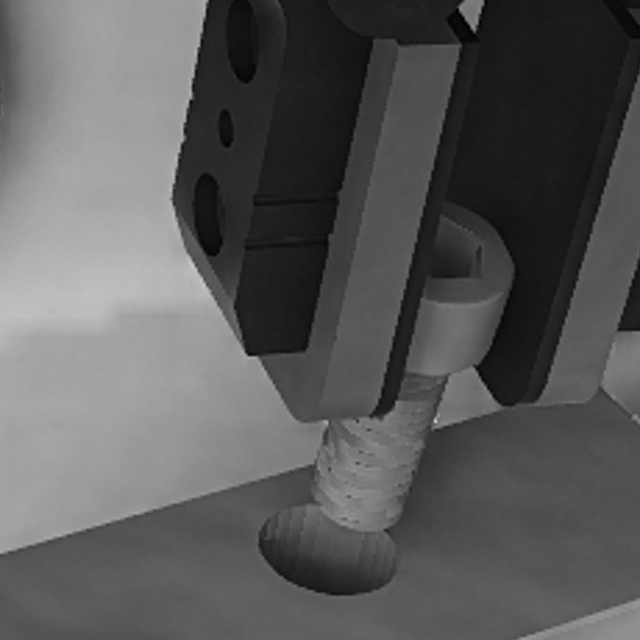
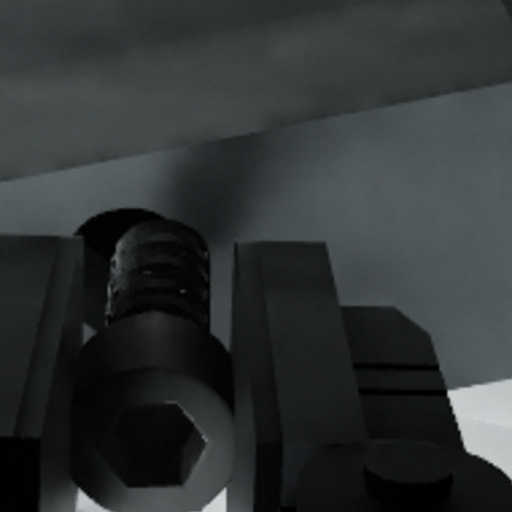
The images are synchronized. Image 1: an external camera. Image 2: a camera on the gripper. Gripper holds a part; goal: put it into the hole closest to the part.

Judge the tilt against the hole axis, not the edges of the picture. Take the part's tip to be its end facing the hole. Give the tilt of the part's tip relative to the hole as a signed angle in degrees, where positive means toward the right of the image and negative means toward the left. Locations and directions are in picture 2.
-2°
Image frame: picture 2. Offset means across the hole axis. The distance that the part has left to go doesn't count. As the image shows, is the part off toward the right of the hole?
Yes
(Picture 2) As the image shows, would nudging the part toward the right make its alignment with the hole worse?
Yes
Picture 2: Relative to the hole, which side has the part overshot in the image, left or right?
Right
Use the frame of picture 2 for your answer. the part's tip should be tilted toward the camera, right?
no
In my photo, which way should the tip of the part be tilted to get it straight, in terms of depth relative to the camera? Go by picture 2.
Away from the camera
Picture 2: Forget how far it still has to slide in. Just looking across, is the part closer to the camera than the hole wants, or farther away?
closer
